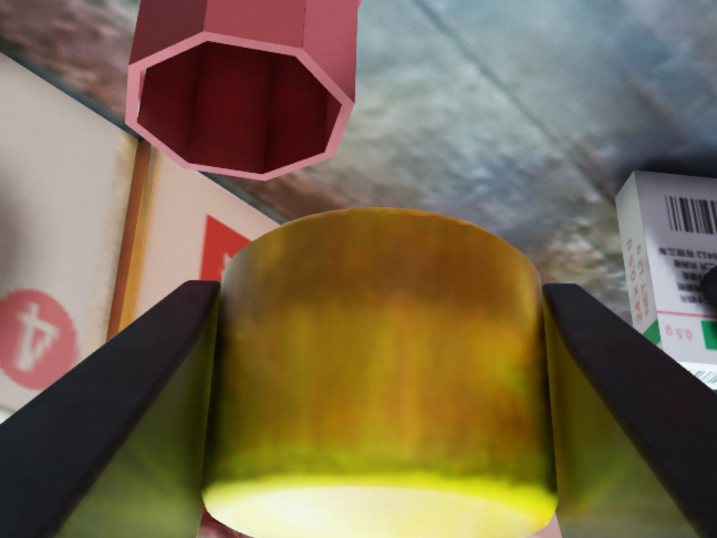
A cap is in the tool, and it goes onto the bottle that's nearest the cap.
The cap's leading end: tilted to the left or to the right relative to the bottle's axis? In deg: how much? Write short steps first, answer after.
Leading end at (380, 276)
20 mm back along its center line: (377, 458)
If it were straight, that would be at (378, 455)
The difference has a component of 0.5 px to the right
At about 10.13 px/mm, that's 0.5 / 10.13 = 0.0 mm
Its rear end leans asin(0.0 / 20) = 0° that way
Answer: 0°
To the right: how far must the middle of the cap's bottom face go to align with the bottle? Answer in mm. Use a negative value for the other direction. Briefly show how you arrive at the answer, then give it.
Leading end at (380, 276), bottle at (237, 113)
Gap along the axis ≈ 22.3 mm
Pushed straight on, it lands at (382, 115)
Its miss has a component of 144.6 px to the right
Scale that way ≈ 8.24 px/mm
Offset = 144.6 / 8.24 = 17.5 mm
Answer: -17.5
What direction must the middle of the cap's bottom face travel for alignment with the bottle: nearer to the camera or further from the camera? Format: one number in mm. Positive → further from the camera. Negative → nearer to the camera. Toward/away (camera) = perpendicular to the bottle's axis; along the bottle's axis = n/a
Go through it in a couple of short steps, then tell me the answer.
Leading end at (380, 276), bottle at (237, 113)
Gap along the axis ≈ 22.3 mm
Pushed straight on, it lands at (382, 115)
Its miss has a component of 7.6 px nearer to the camera
Scale that way ≈ 5.16 px/mm
Offset = 7.6 / 5.16 = 1.5 mm
Answer: +1.5
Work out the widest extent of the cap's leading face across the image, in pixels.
305 px
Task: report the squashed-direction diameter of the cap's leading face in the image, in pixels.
137 px
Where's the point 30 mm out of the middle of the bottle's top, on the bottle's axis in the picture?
(212, 337)
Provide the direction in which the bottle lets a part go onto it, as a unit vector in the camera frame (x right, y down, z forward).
[0.04, -0.85, 0.52]
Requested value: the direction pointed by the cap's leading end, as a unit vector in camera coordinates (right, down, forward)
[0.04, -0.88, 0.48]
